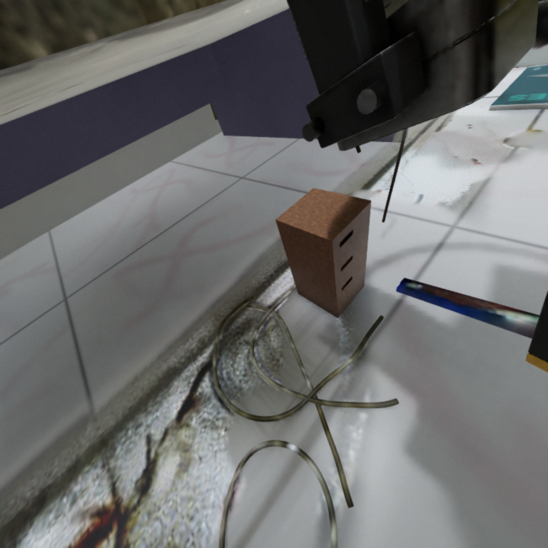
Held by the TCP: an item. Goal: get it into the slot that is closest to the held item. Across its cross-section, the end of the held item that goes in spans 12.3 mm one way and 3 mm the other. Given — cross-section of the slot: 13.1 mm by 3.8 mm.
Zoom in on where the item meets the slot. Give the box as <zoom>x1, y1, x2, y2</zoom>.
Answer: <zoom>278, 150, 548, 420</zoom>
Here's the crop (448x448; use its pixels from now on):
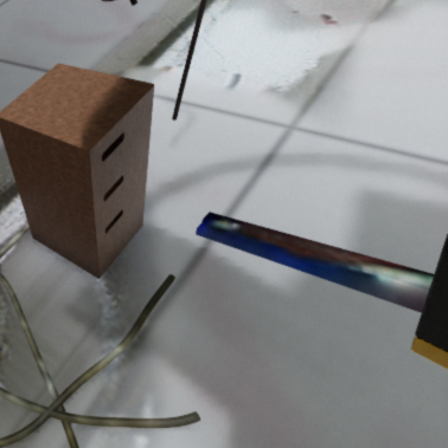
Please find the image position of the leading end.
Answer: x=201, y=222
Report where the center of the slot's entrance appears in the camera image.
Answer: x=113, y=188
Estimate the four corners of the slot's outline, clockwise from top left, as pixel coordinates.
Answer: x=123, y=174, x=123, y=180, x=103, y=202, x=103, y=196
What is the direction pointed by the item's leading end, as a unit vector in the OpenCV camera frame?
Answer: [-0.64, -0.29, 0.71]
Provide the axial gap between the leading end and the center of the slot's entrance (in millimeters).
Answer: 32.1 mm
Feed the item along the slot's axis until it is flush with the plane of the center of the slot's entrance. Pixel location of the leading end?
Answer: x=112, y=185
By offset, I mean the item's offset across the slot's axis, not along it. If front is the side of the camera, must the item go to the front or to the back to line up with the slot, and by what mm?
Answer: To the back, 2.1 mm.
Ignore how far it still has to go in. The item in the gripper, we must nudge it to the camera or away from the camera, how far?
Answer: Away from the camera, 2.1 mm.
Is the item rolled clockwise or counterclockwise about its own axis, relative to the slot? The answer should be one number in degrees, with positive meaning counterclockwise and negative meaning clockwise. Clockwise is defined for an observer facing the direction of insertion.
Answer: -15
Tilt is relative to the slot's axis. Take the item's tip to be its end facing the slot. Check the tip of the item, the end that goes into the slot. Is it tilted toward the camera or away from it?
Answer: Away from it
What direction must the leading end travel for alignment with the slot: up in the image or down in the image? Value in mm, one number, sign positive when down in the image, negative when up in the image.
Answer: 1.0
